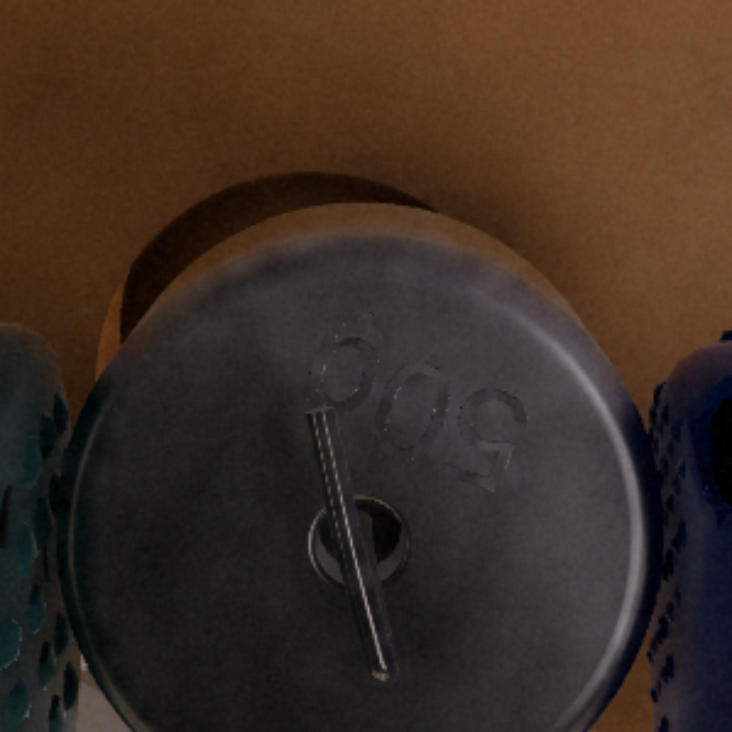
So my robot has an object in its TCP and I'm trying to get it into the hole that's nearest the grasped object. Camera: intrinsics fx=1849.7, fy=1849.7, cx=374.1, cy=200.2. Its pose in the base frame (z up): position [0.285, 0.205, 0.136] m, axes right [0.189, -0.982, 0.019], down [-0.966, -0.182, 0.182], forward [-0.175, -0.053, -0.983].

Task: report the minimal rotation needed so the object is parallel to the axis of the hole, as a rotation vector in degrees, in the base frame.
[2, -5, 0]
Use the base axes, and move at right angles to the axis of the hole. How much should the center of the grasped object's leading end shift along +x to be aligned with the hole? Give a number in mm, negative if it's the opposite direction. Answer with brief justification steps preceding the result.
Move right ≈ -2.7 mm, along [0.18, -0.98, 0.00]
Move to the far side ≈ 2.9 mm, along [-0.98, -0.18, 0.00]
x: -2.7 × 0.18 + 2.9 × -0.98 = -3.3 mm
Answer: -3.3
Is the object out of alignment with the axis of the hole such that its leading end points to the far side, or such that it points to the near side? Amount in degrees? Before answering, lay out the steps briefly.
If it were straight, the object would be seen about 18° from end-on
It's seen about 13° from end-on
Its tail end leans 18 - 13 = 5° to the near side, so its leading end points to the far side
Answer: 5° to the far side
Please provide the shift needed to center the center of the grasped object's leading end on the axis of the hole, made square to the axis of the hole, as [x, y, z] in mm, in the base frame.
[-3.3, 2.1, 0.0]
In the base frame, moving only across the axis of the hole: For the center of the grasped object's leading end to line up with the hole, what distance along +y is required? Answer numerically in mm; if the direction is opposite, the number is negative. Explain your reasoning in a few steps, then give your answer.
Move right ≈ -2.7 mm, along [0.18, -0.98, 0.00]
Move to the far side ≈ 2.9 mm, along [-0.98, -0.18, 0.00]
y: -2.7 × -0.98 + 2.9 × -0.18 = 2.1 mm
Answer: 2.1
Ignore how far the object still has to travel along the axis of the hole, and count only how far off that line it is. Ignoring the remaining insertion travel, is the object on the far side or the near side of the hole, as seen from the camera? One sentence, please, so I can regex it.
It is on the near side.
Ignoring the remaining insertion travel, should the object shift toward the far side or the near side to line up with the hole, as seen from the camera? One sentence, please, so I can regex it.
It should shift toward the far side.
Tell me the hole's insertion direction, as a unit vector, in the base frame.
[0.00, 0.00, -1.00]
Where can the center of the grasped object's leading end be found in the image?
x=361, y=456
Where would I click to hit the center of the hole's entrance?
x=311, y=383
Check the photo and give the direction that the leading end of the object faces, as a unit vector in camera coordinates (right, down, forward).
[0.00, -0.10, 1.00]
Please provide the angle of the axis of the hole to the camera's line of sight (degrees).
16
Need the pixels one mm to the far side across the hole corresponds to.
16.1
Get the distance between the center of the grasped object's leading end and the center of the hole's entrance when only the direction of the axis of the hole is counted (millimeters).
22.4
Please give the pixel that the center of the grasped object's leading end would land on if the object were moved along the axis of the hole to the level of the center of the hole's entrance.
x=356, y=336
